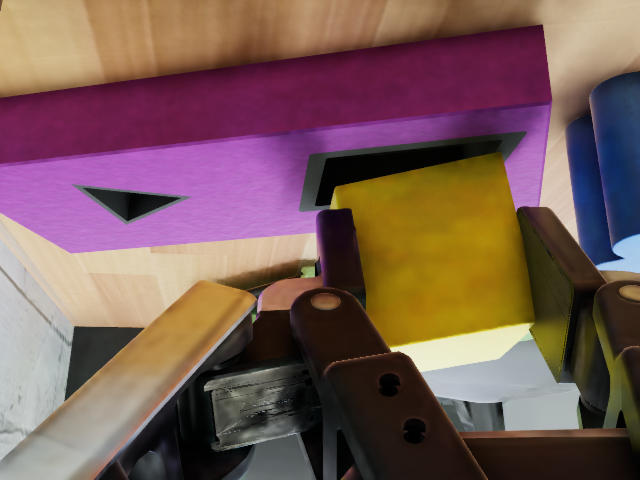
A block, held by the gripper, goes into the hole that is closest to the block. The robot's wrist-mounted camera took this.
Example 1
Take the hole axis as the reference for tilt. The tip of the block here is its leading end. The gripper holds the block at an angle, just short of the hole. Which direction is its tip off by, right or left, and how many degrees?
Left, 7 degrees
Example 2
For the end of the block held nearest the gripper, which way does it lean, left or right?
right
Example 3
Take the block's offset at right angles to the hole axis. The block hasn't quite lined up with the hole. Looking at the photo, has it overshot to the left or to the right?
It has overshot to the right.
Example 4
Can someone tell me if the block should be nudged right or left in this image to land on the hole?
It should be nudged left.
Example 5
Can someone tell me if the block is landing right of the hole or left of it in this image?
It's landing right of it.
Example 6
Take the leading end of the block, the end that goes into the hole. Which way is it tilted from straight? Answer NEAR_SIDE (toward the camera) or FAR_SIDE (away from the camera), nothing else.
FAR_SIDE
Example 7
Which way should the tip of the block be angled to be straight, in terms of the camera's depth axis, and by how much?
Toward the camera, 4°
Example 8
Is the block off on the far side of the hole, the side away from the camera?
Yes
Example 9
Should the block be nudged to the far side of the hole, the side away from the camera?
No
